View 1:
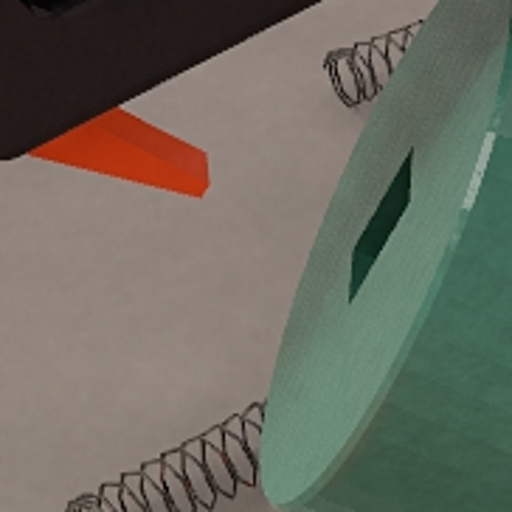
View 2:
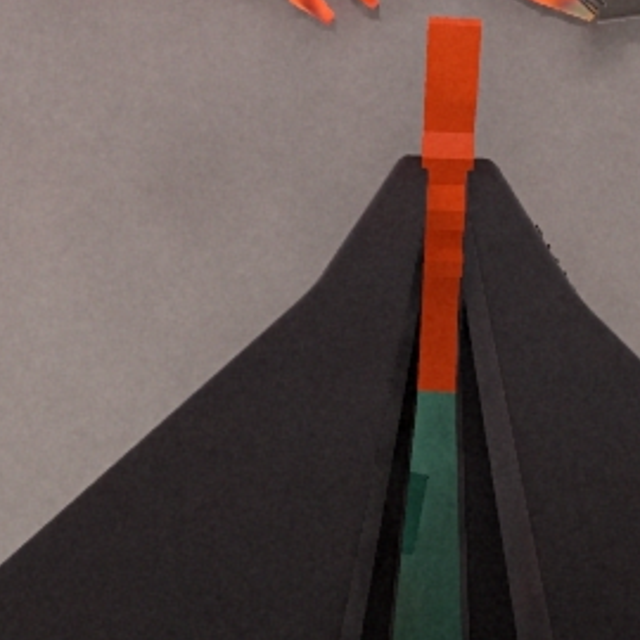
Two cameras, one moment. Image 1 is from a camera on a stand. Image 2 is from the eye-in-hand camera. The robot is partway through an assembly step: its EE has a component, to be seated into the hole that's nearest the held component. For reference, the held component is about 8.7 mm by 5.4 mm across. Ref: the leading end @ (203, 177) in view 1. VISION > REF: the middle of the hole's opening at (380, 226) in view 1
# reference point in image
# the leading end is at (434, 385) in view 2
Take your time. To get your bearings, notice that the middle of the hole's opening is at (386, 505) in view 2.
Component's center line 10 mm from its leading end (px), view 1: (98, 125)
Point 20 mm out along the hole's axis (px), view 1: (156, 132)
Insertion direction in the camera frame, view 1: [0.92, 0.39, 0.09]
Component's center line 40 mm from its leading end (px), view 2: (451, 92)
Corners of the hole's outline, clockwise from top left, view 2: (362, 460), (428, 475), (412, 556), (340, 538)
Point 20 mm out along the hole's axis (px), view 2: (408, 363)
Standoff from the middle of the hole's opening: 14.3 mm
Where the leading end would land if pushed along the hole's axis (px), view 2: (418, 483)
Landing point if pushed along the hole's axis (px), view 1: (359, 243)
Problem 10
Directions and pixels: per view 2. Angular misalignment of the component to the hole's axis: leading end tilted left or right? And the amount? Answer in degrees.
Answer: Right, 4.8°
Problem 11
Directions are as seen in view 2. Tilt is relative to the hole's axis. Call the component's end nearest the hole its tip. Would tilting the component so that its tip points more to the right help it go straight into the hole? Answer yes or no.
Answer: no
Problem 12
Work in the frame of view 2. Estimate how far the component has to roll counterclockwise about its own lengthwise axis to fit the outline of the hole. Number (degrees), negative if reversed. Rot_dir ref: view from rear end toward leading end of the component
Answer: -8.3
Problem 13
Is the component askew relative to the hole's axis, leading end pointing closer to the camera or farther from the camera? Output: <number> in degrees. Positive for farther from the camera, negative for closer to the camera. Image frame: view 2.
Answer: 7.0
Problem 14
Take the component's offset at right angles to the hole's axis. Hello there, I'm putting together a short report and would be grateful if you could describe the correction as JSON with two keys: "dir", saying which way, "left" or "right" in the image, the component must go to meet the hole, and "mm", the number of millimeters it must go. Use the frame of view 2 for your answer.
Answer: {"dir": "left", "mm": 3.4}
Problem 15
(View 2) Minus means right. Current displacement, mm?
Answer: -3.4 mm
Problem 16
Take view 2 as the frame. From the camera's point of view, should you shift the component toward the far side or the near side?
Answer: The near side
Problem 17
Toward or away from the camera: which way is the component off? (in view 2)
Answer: Away from the camera
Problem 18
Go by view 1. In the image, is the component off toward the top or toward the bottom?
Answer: Bottom
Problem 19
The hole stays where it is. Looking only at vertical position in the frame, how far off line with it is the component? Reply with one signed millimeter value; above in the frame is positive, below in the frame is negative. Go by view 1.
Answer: -1.9 mm
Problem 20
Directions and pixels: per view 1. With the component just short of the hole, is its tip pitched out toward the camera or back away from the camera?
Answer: Back away from the camera
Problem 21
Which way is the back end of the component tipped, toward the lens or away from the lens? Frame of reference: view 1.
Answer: Toward the lens
